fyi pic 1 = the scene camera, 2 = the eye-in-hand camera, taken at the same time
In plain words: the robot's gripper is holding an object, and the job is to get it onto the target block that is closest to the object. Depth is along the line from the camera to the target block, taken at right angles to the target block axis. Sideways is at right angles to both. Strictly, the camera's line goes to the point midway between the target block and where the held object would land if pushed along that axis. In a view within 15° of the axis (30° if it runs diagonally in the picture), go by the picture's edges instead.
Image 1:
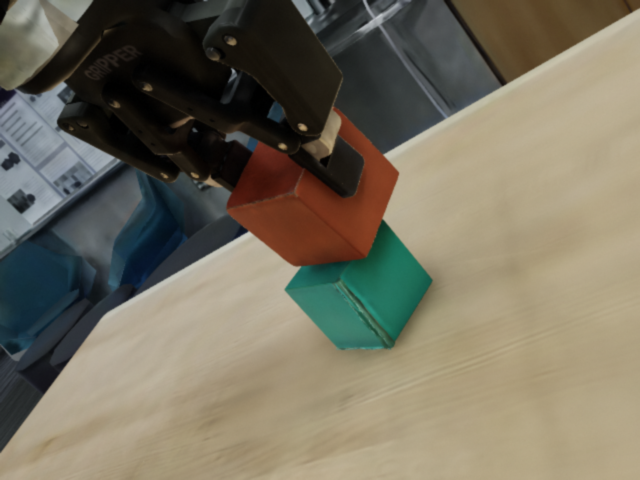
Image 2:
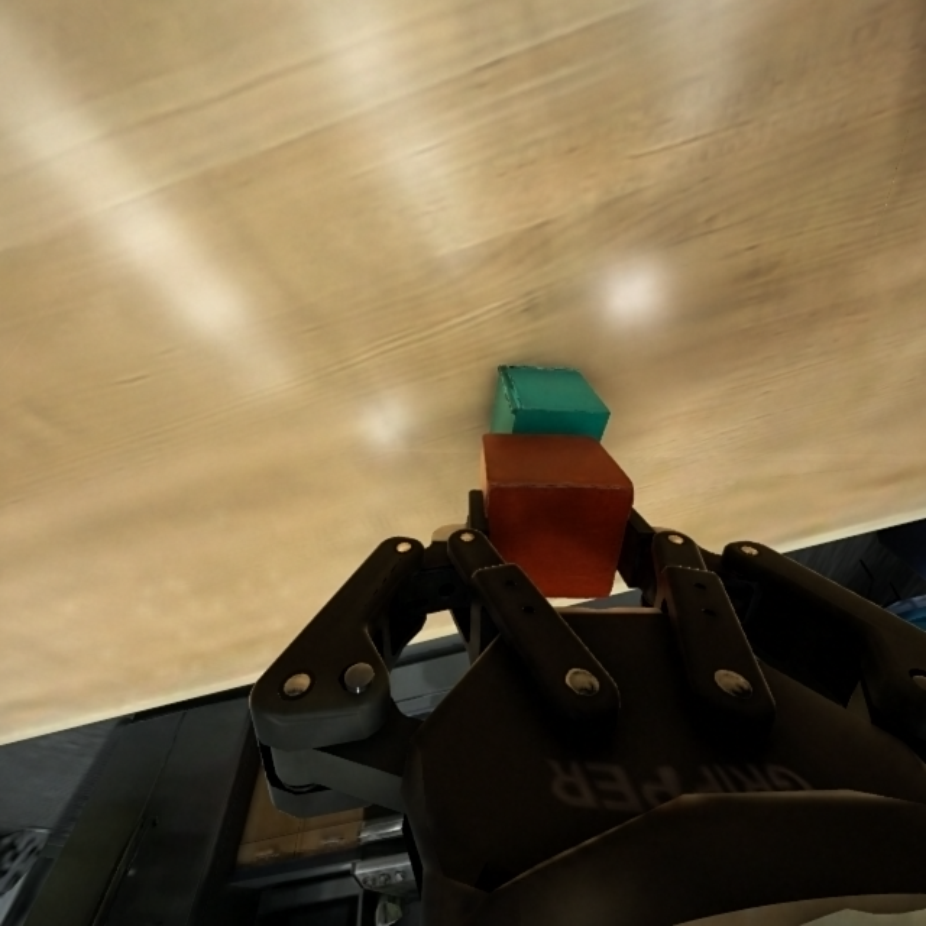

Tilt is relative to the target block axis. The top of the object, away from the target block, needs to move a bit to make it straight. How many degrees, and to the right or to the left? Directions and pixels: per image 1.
6.2° to the right
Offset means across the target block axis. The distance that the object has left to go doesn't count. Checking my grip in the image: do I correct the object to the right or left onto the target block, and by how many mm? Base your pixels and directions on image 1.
Left, 15.8 mm
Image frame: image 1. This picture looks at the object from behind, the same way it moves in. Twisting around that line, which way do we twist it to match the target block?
Clockwise.
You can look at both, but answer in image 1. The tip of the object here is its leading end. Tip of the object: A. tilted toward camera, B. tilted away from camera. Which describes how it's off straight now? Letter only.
B
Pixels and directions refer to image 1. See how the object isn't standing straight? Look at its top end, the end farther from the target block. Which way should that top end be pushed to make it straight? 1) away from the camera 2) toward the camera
1
